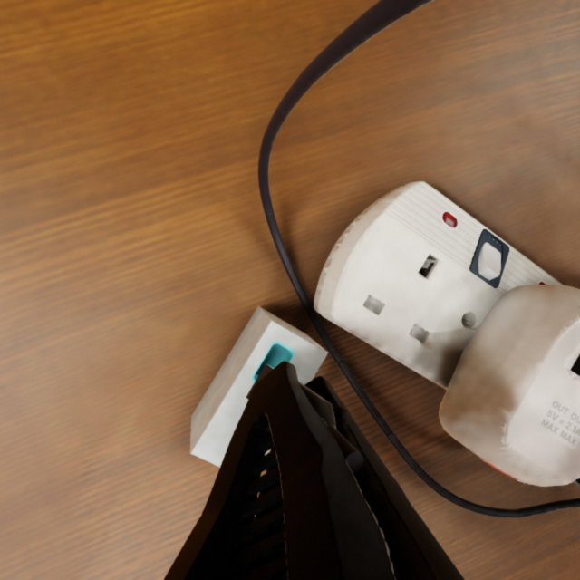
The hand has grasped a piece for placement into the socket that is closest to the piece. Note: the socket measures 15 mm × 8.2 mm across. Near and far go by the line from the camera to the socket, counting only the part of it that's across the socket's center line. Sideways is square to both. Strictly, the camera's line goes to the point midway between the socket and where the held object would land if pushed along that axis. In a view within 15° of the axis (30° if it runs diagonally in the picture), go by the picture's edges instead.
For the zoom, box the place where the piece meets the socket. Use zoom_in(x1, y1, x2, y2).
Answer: zoom_in(200, 310, 330, 440)
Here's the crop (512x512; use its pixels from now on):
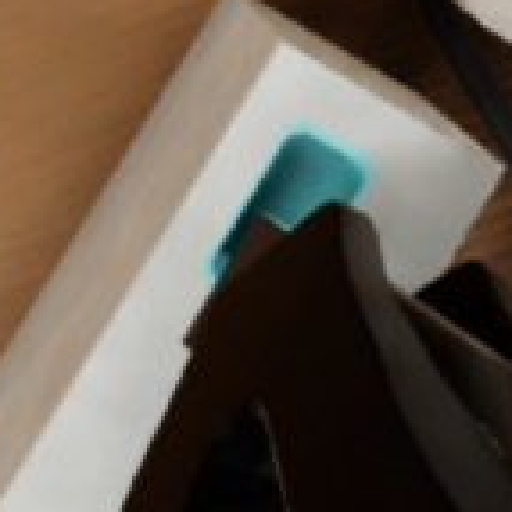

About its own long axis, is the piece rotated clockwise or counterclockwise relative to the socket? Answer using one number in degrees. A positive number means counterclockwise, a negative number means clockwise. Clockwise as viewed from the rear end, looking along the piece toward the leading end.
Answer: -2
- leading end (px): (241, 287)
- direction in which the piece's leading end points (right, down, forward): [-0.43, -0.11, 0.90]
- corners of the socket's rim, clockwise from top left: (294, 125), (372, 169), (283, 314), (204, 272)
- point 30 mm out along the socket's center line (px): (366, 345)

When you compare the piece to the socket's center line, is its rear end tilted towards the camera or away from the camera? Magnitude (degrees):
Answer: away, 6°

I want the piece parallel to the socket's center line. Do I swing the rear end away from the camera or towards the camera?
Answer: towards
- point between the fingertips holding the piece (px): (358, 284)
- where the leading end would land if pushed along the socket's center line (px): (221, 244)

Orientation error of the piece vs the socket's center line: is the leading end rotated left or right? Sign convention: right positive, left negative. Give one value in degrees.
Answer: -11

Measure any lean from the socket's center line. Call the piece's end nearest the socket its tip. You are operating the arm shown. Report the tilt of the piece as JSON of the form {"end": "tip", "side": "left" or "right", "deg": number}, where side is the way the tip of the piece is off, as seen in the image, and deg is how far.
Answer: {"end": "tip", "side": "left", "deg": 11}
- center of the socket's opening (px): (288, 220)

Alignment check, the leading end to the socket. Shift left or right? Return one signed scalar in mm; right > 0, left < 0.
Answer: 6.0

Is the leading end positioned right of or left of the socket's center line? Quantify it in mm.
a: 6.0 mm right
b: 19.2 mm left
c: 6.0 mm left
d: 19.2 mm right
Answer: c
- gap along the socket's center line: 11.5 mm
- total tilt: 13°
